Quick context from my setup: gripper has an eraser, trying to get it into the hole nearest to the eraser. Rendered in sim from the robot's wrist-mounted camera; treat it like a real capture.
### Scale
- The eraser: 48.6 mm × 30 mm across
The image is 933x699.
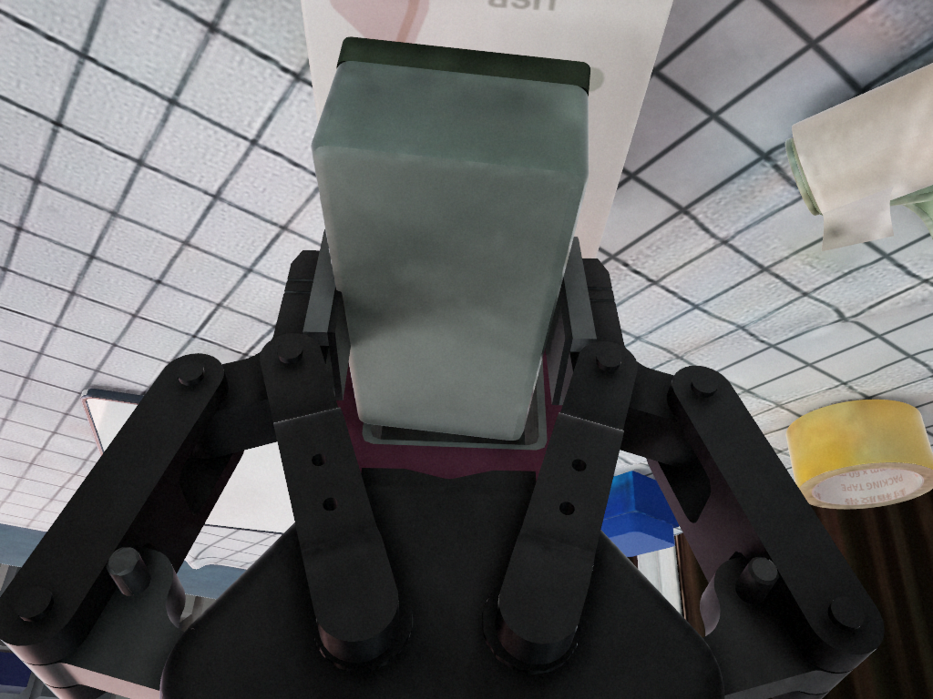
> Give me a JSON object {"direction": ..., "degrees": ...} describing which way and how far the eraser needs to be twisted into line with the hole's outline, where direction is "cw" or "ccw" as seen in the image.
{"direction": "ccw", "degrees": 5}
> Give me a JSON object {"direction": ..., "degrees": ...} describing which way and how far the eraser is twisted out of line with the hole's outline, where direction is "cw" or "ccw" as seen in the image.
{"direction": "cw", "degrees": 5}
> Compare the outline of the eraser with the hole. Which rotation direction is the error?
Clockwise
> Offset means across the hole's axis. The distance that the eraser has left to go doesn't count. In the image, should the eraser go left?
No
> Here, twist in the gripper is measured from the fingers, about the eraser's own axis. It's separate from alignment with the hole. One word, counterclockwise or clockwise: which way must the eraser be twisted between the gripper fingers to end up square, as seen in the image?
counterclockwise
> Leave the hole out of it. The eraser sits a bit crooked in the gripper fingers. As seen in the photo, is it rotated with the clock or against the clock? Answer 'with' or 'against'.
with
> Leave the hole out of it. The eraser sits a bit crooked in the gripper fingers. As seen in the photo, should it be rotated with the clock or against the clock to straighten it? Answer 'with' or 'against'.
against
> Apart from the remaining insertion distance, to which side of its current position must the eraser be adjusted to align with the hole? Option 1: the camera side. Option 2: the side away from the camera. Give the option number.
1
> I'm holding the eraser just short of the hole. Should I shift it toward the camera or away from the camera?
I should shift it toward the camera.
